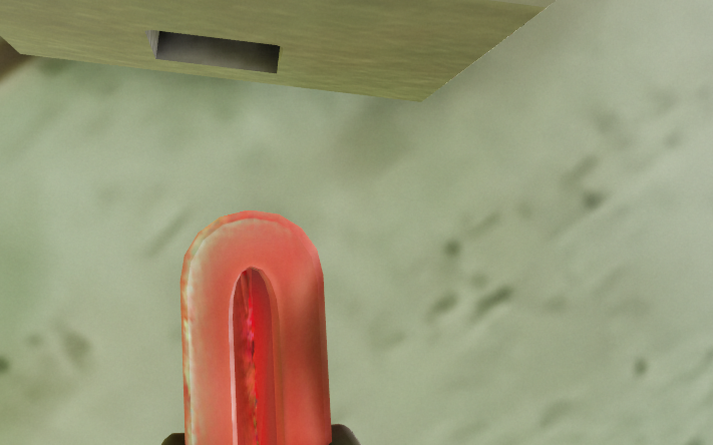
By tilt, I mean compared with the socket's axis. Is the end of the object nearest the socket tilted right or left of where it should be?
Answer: left

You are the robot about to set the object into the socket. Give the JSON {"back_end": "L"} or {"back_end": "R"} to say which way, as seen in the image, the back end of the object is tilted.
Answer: {"back_end": "R"}

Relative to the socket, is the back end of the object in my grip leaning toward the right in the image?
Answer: Yes

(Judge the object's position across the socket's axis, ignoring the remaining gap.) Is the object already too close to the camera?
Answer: Yes

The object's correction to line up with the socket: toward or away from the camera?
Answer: Away

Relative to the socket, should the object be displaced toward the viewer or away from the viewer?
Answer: Away from the viewer

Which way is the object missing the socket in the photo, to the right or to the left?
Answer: It's missing it to the right.

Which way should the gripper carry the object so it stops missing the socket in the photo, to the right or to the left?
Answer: It should carry it to the left.

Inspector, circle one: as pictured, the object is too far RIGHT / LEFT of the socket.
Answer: Right
